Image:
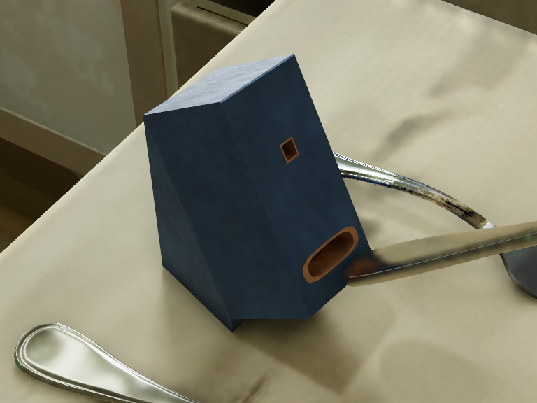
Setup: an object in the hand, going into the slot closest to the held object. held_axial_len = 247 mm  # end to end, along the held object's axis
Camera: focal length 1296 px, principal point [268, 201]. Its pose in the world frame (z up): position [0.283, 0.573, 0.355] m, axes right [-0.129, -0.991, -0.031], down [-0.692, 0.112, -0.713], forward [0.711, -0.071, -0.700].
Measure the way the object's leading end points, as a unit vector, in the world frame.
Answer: [0.42, 0.70, -0.58]
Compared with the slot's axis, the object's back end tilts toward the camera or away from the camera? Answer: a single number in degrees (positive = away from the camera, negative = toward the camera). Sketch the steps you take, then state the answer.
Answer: Leading end at [350, 270]
50 mm back along its center line: [473, 245]
If it were straight, that would be at [471, 266]
The difference has a component of 4.9 px away from the camera
At about 1.91 px/mm, that's 4.9 / 1.91 = 2.6 mm
Its back end leans asin(2.6 / 50) = 3° that way, so its leading end points toward the camera
=> 3
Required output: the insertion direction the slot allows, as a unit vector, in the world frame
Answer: [0.55, 0.66, -0.52]
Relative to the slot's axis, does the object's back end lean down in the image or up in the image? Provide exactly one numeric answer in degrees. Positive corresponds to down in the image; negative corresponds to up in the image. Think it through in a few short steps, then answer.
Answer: Leading end at [350, 270]
50 mm back along its center line: [473, 245]
If it were straight, that would be at [471, 266]
The difference has a component of 21.3 px up in the image
At about 3.21 px/mm, that's 21.3 / 3.21 = 6.6 mm
Its back end leans asin(6.6 / 50) = 8° that way, so its leading end points down in the image
=> -8
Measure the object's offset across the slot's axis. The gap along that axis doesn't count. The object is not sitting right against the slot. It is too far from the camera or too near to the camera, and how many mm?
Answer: Too far from the camera, by 6.0 mm.
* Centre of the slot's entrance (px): [331, 253]
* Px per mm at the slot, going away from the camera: 2.0
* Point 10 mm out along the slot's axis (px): [353, 252]
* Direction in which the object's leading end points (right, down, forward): [-0.73, 0.20, 0.66]
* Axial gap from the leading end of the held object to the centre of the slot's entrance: 3.0 mm
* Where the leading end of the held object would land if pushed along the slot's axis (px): [343, 270]
